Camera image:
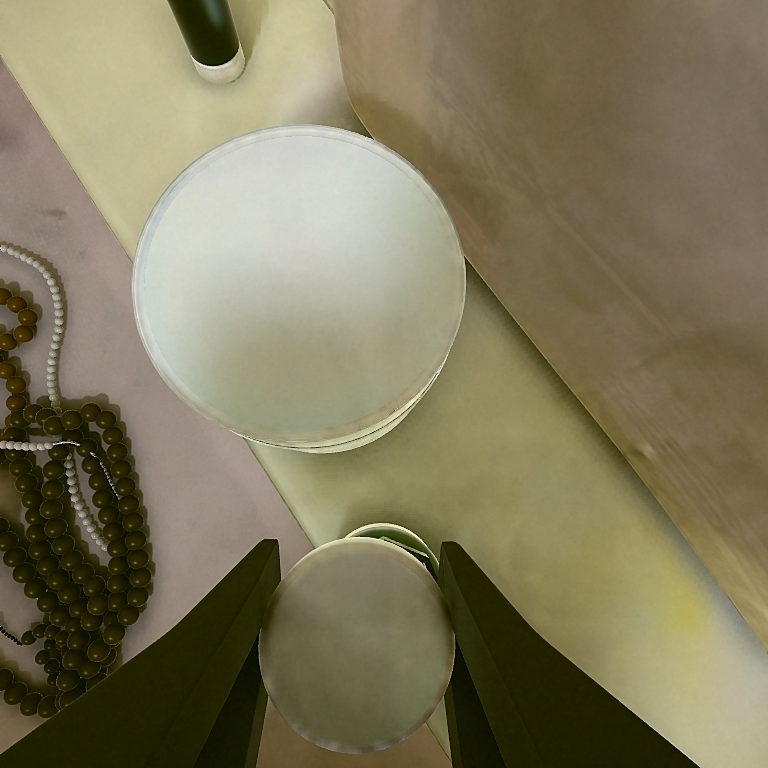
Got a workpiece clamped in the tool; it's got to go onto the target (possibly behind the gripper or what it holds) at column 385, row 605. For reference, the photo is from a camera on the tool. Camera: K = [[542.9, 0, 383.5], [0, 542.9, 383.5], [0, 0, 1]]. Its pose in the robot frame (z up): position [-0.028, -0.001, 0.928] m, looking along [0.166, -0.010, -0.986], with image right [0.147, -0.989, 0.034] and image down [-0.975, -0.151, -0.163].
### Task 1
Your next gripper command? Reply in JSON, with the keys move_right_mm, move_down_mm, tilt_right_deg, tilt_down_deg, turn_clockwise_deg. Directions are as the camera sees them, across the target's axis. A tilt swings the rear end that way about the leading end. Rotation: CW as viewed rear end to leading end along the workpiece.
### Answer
{"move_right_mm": 5.5, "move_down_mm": 0.3, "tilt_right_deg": 1, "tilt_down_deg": 1, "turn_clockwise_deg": 0}
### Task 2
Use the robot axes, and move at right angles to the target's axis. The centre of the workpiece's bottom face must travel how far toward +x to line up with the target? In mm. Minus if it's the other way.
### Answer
0
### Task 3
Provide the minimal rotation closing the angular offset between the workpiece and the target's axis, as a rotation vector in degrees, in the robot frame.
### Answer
[1, -1, 0]
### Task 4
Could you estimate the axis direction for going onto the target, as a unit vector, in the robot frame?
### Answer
[0.00, 0.00, -1.00]
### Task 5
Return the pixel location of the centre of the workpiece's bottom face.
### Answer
[358, 631]
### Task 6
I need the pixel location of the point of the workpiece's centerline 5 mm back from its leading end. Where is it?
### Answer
[357, 639]
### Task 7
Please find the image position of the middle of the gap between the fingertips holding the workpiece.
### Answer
[359, 564]
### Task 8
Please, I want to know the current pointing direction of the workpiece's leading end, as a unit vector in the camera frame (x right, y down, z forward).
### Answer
[-0.02, 0.19, 0.98]
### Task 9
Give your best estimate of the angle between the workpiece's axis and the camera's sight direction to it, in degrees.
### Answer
14 deg
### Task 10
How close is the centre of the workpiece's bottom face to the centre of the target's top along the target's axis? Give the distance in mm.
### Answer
Unclear when looking along the axis: roughly 13 to 26 mm. A look from the side would settle it.
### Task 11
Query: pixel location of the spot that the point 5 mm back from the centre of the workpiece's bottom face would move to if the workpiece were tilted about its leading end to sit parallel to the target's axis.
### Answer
[358, 640]
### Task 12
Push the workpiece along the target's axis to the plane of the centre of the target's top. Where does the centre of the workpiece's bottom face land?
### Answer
[359, 603]
